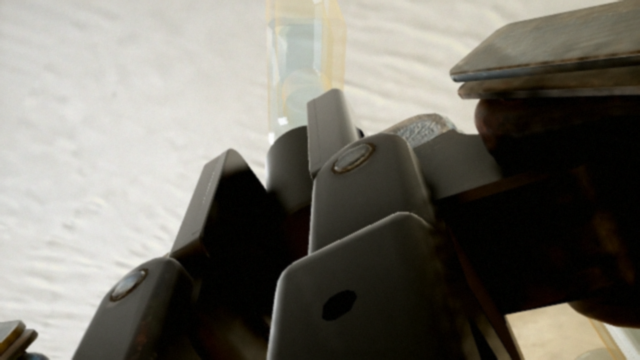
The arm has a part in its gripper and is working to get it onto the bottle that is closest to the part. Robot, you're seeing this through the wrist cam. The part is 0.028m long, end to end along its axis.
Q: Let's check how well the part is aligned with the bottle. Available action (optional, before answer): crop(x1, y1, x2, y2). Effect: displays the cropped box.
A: crop(220, 40, 430, 250)
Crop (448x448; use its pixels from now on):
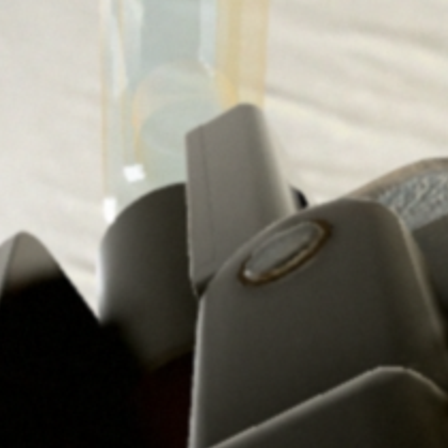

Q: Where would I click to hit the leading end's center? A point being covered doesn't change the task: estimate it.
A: (192, 268)

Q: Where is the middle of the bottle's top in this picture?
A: (190, 150)

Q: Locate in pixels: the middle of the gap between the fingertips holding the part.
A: (168, 271)

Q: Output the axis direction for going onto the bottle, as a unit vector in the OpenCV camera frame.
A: [-0.08, -0.53, 0.84]

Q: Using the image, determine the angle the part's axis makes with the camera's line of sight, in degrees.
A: 31 degrees

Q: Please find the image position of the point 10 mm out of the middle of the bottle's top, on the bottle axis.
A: (197, 191)

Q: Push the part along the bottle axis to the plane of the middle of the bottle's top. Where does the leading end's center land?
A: (181, 180)

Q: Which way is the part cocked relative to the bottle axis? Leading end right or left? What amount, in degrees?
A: left, 2 degrees

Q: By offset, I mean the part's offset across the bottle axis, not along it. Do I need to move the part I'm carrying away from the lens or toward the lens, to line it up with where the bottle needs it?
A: I need to move it toward the lens.

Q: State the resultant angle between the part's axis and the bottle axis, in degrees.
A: 2 degrees
